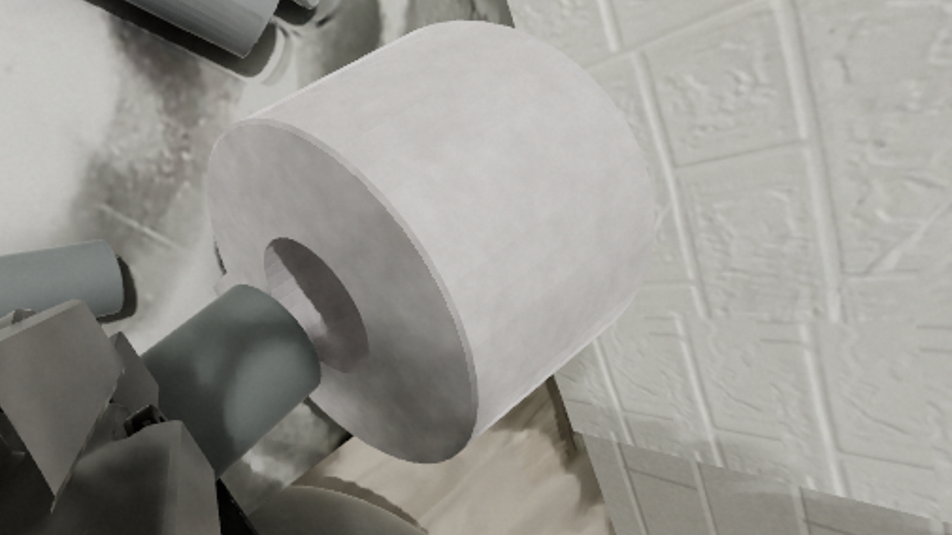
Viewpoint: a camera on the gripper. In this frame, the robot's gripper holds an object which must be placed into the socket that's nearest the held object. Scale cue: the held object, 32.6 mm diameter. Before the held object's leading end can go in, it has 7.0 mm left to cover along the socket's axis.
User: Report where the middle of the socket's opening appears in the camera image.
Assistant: (311, 308)
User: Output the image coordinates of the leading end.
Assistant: (271, 338)
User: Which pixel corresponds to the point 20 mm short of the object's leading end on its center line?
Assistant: (212, 388)
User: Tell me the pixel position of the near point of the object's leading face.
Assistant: (298, 320)
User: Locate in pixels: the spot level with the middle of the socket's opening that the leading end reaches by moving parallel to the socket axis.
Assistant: (293, 324)
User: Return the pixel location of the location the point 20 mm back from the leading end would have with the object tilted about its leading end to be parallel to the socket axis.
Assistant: (206, 382)
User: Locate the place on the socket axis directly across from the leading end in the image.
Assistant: (287, 324)
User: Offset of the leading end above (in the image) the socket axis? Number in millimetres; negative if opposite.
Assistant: -0.8
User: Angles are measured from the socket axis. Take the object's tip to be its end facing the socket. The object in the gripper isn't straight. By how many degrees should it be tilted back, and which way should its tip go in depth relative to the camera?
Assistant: 6.5°, tip toward the camera
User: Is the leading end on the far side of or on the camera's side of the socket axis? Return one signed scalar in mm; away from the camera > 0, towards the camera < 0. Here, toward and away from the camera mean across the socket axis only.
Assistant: 14.4
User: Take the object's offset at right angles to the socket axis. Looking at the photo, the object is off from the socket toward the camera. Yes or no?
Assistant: No
